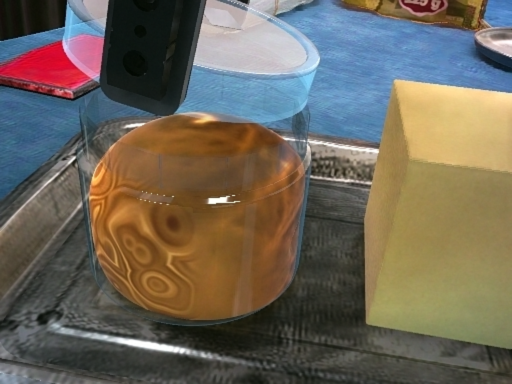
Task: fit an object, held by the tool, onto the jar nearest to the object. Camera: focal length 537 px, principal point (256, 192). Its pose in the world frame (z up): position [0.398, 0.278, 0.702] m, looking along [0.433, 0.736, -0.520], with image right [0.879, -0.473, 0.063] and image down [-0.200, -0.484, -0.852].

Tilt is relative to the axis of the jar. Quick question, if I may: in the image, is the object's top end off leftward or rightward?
It is off 11.8° rightward.
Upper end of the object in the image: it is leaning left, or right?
right
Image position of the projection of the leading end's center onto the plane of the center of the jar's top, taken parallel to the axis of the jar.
(191, 101)
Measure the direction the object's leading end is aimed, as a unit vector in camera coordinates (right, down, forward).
[-0.27, 0.81, 0.52]
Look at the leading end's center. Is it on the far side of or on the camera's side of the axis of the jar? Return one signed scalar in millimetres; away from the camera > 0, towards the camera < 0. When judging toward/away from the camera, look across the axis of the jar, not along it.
+5.2
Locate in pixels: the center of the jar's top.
(196, 107)
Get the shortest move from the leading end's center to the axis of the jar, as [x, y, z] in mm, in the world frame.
[-0.5, -5.5, 0.0]
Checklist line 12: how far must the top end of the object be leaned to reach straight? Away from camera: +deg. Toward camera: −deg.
2.4°
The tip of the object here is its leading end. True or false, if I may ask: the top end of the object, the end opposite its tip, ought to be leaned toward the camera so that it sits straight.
False
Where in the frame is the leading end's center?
(191, 62)
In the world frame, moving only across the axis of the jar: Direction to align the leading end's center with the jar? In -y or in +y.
-y
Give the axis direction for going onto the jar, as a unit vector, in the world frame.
[0.00, 0.00, -1.00]
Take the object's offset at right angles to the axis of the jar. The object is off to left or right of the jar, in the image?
Left
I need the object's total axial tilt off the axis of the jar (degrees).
12.0°
